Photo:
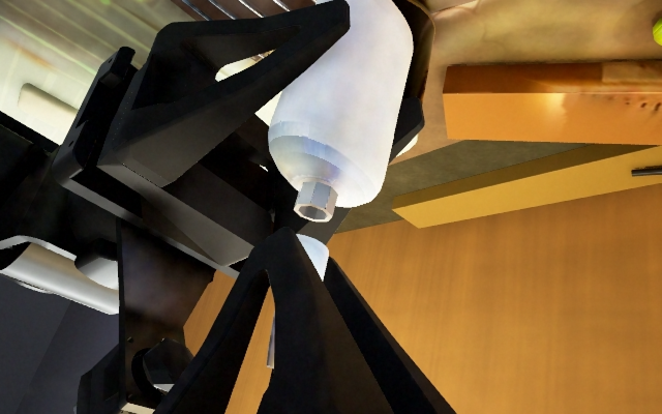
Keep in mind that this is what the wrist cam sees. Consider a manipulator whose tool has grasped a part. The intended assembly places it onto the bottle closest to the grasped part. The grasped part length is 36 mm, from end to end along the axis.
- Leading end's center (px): [302, 248]
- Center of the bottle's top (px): [312, 213]
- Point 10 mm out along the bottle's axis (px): [303, 242]
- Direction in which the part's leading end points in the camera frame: [0.20, -0.82, 0.53]
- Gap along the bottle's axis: 11.6 mm
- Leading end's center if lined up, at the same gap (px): [302, 247]
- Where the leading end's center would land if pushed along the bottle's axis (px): [312, 213]
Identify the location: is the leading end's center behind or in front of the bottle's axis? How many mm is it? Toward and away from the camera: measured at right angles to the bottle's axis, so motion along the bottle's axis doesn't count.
Behind, 0.6 mm
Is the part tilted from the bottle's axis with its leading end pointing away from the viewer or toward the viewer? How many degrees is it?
Away, 7°
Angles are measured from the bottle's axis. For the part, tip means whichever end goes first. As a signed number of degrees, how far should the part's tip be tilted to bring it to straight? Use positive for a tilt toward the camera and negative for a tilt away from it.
+7°
